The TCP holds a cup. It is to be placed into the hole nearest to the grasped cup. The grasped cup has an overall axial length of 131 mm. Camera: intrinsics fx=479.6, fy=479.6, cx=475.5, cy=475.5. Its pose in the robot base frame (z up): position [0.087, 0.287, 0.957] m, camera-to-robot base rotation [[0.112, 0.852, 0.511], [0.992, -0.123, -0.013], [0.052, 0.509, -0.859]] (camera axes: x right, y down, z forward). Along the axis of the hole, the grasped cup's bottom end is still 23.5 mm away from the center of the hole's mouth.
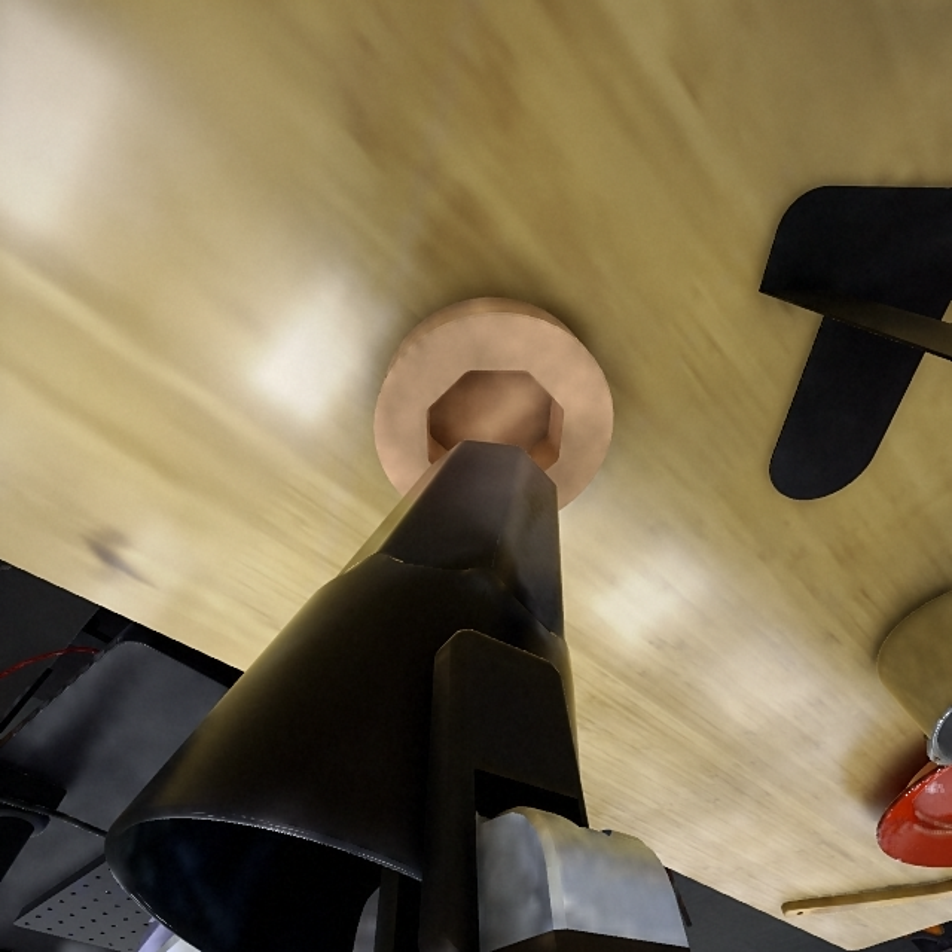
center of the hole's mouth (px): (494, 436)
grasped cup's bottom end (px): (489, 499)
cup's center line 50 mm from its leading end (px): (459, 588)
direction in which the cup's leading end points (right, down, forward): [0.20, -0.49, 0.85]
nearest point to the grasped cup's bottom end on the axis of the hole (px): (500, 464)
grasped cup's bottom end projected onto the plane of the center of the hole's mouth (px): (485, 468)
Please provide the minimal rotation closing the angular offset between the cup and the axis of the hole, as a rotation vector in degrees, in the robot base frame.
[-15, 2, 0]
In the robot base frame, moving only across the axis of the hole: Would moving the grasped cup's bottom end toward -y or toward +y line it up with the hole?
+y
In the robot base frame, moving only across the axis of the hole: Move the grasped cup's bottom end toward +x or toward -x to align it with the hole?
-x
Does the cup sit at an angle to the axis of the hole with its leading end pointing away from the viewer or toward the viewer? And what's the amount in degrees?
away, 3 degrees
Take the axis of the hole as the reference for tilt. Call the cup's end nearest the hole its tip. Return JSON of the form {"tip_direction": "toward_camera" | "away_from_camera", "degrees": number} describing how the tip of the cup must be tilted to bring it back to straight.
{"tip_direction": "toward_camera", "degrees": 3}
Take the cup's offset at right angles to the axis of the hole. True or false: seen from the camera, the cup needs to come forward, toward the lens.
True
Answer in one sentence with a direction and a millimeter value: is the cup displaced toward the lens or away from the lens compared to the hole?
It is displaced 14.6 mm away from the lens.
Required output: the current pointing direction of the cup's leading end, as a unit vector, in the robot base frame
[0.04, 0.25, -0.97]
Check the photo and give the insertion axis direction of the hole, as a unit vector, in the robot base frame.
[0.00, 0.00, -1.00]
